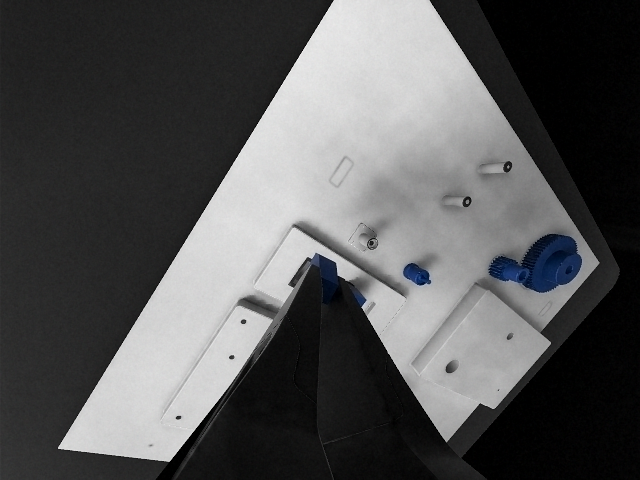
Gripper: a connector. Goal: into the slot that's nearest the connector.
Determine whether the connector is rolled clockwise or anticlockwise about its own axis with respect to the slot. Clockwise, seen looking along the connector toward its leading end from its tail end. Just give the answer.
Anticlockwise
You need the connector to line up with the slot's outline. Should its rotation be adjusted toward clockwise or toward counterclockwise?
It should be adjusted toward clockwise.
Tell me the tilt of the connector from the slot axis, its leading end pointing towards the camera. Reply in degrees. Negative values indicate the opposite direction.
-4.5
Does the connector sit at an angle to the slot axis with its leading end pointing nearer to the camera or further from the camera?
Further
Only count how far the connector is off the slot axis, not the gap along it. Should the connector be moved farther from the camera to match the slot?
Yes
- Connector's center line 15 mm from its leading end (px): (318, 280)
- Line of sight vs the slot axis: 26.8°
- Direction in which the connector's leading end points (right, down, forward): [-0.21, -0.19, 0.96]
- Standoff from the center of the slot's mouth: 30.5 mm
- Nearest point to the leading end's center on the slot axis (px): (313, 297)
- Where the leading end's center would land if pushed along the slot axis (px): (304, 251)
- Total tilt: 4.5°
